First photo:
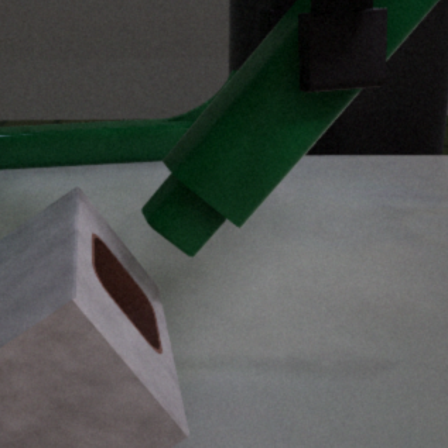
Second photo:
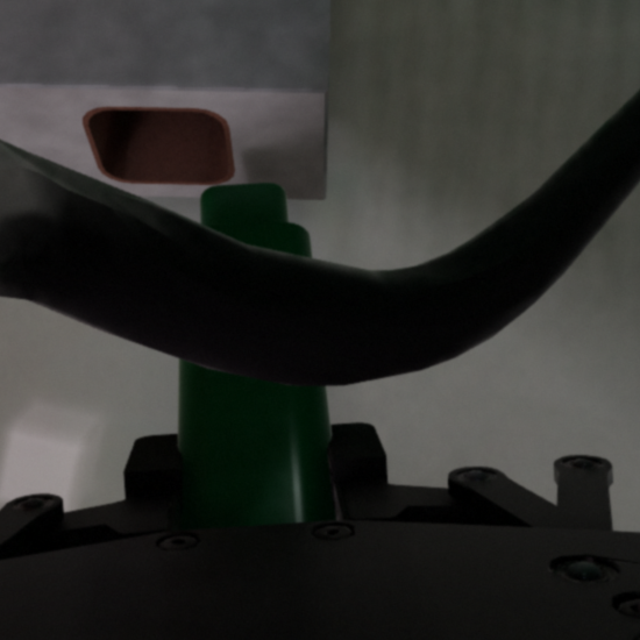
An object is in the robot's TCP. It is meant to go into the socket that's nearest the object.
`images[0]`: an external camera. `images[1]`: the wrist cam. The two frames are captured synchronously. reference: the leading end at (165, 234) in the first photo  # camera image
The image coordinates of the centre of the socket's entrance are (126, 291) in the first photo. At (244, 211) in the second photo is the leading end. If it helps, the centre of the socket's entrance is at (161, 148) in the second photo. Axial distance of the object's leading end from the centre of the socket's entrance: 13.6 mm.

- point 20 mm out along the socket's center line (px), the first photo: (194, 246)
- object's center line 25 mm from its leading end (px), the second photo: (249, 315)
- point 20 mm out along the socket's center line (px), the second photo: (150, 237)
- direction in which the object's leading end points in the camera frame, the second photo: [-0.06, -0.71, 0.70]
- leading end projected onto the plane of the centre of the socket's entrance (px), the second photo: (248, 151)
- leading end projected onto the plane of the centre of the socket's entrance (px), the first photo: (123, 262)

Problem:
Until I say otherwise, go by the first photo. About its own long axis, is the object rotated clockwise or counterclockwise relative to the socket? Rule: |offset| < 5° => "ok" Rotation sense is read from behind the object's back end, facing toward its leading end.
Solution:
ok

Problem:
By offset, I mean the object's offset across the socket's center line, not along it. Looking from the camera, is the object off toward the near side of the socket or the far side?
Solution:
Far side

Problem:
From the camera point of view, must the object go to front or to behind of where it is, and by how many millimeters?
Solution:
To front, 16.1 mm

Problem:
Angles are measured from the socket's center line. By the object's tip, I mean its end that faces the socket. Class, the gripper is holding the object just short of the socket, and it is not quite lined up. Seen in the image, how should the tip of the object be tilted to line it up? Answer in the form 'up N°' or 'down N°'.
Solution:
up 16°

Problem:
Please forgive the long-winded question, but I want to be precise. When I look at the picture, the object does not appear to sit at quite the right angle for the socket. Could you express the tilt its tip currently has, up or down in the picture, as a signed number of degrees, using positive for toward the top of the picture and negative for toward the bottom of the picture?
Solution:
-16°

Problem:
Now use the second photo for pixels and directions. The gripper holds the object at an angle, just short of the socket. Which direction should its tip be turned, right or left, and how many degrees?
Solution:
Right, 4 degrees

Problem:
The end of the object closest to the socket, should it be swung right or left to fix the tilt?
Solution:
It should be swung right.

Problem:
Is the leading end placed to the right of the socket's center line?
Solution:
yes

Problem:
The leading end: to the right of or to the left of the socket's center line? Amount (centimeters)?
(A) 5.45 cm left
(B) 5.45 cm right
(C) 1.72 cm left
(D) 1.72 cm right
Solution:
D
